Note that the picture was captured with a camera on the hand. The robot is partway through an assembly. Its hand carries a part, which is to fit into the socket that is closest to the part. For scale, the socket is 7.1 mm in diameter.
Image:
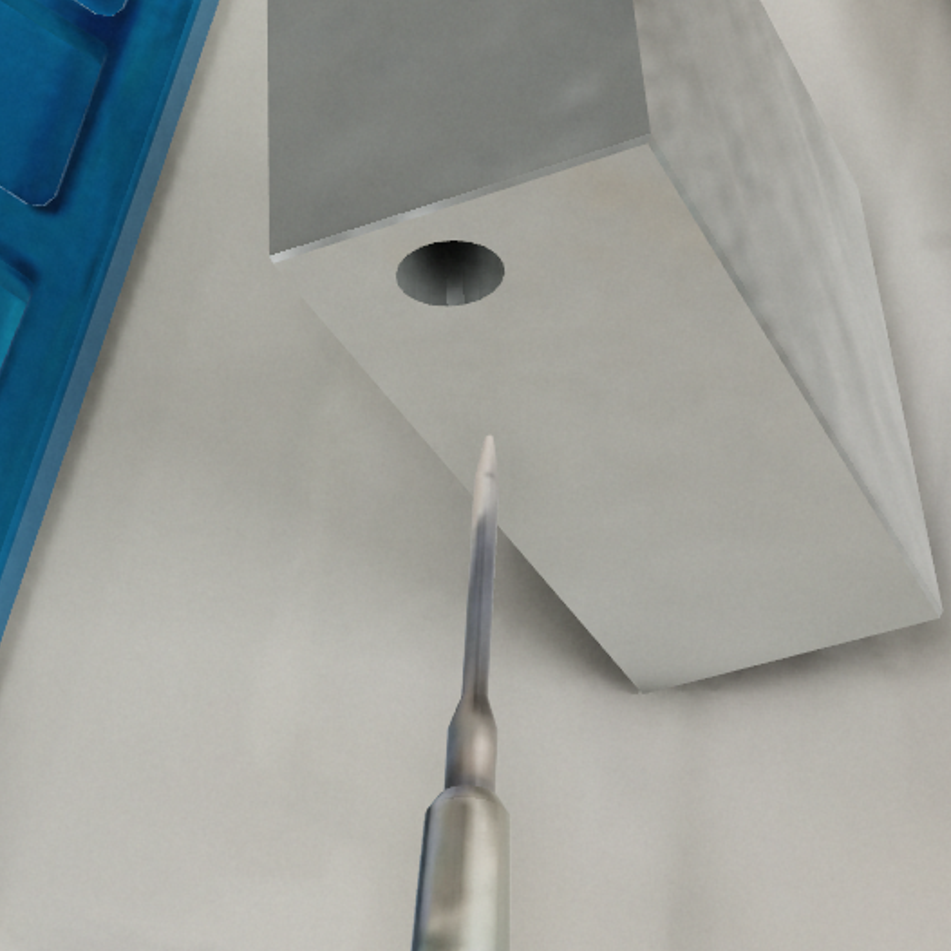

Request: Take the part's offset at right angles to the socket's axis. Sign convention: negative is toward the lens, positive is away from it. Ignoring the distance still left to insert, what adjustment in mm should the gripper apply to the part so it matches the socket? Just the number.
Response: -4

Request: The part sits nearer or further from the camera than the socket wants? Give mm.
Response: Further, 4 mm.

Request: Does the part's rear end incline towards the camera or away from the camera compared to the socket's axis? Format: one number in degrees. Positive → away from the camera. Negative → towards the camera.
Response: -2

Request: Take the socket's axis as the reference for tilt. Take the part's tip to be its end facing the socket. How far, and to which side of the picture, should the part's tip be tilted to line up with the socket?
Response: 6° to the left

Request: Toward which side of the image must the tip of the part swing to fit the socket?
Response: Left
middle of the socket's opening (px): [450, 274]
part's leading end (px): [489, 437]
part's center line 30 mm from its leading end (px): [464, 875]
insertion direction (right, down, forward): [-0.06, -0.77, 0.63]
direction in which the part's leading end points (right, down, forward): [0.05, -0.75, 0.66]
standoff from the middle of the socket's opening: 10 mm
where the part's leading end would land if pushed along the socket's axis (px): [479, 307]
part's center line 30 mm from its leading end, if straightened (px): [522, 882]
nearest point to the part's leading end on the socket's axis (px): [458, 405]
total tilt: 6°
